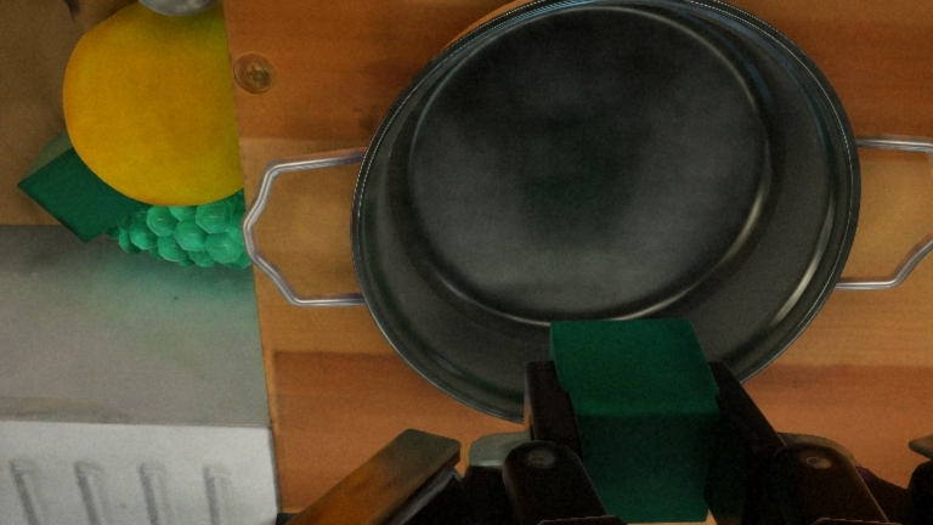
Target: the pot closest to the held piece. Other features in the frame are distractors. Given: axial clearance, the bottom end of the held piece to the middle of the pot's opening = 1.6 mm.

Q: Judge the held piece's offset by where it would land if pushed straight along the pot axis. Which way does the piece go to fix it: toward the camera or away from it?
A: Toward the camera, 31.3 mm.

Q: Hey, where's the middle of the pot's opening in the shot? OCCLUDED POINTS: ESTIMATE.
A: [602, 245]

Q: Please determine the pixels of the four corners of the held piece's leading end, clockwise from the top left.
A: [550, 319], [690, 316], [673, 420], [545, 423]

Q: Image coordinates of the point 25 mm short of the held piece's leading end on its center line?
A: [636, 457]

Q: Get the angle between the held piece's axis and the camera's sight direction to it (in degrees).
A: 41°

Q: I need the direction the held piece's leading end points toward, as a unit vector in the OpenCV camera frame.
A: [-0.01, -0.53, 0.85]

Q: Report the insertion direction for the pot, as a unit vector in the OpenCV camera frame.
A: [-0.01, -0.53, 0.85]

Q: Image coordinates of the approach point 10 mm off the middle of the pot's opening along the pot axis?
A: [611, 272]

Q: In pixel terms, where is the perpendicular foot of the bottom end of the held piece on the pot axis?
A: [604, 249]

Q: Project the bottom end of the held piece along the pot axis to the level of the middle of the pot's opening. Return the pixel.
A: [613, 367]

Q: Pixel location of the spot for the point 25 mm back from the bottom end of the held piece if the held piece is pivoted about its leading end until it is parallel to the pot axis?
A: [636, 456]

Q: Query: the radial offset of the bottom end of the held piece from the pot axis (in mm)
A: 31.6 mm
